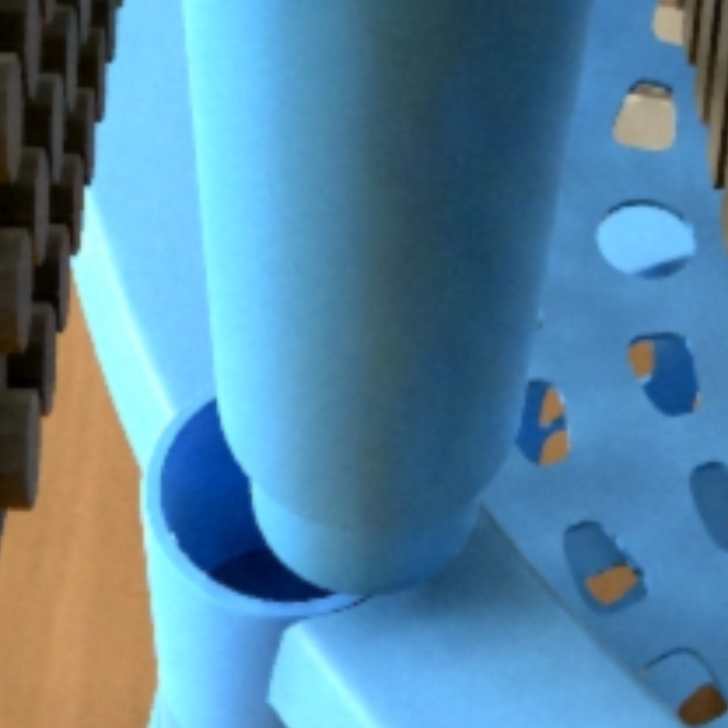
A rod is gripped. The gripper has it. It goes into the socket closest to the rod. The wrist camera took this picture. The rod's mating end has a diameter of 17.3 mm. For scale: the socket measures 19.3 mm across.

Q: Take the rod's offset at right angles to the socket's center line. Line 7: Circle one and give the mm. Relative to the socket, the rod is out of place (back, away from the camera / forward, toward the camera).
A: Forward, toward the camera, 2 mm

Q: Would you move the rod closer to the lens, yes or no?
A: No

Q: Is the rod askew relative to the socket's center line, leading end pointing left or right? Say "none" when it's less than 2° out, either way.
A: none

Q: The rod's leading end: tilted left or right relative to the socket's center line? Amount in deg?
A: right, 1°

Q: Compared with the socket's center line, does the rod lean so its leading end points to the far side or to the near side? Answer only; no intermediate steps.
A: far side

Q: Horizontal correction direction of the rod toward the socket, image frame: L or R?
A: L

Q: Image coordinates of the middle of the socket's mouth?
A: [288, 487]

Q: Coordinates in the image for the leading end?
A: [365, 491]

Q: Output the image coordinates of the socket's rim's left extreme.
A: [163, 481]

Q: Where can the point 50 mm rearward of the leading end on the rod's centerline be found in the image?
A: [379, 167]

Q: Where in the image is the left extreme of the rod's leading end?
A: [251, 486]

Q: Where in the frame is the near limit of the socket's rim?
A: [282, 600]

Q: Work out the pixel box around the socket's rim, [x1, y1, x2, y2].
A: [163, 381, 414, 600]

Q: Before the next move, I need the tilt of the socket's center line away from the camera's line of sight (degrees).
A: 30°

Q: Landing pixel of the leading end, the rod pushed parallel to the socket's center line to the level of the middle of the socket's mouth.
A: [363, 516]

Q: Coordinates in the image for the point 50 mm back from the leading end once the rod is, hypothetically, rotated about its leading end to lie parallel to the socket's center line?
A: [393, 68]
